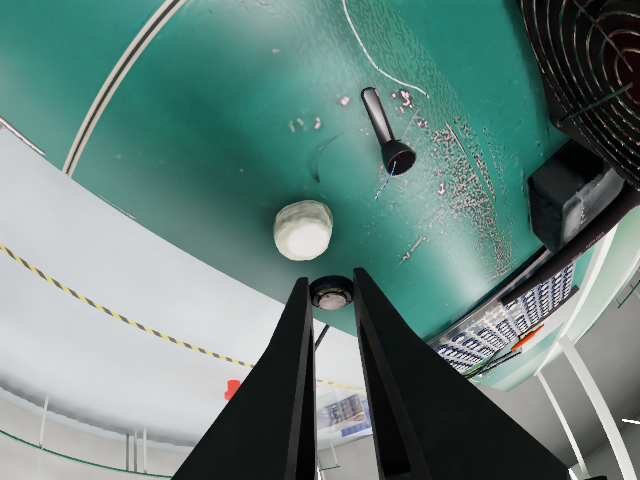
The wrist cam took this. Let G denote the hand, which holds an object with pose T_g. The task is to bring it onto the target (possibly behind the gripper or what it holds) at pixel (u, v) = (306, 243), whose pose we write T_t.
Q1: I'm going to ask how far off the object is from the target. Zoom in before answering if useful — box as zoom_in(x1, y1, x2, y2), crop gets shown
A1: zoom_in(220, 180, 380, 340)
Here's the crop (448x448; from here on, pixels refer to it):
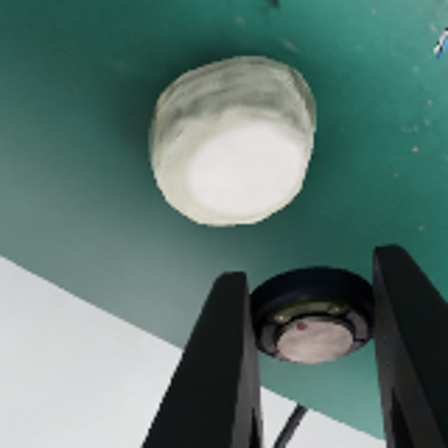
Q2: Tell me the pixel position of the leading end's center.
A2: [311, 308]
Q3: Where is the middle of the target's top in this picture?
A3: [241, 177]
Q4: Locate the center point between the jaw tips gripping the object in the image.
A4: [311, 294]
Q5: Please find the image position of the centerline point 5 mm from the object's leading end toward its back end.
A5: [315, 343]
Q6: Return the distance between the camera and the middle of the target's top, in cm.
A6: 11.6 cm
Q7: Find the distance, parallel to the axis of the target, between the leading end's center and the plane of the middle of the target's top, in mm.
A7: 29.4 mm
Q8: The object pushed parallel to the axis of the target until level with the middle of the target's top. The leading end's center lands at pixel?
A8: [262, 150]
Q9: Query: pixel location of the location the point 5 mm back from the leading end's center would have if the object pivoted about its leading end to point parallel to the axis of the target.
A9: [322, 341]
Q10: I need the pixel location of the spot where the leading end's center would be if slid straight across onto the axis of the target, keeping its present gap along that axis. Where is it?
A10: [285, 335]
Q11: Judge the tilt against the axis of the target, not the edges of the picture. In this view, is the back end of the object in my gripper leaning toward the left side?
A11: Yes
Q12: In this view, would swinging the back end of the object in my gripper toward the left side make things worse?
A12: Yes
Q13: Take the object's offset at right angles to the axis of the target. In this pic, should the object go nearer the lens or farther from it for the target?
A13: Farther
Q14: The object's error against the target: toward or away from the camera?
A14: Toward
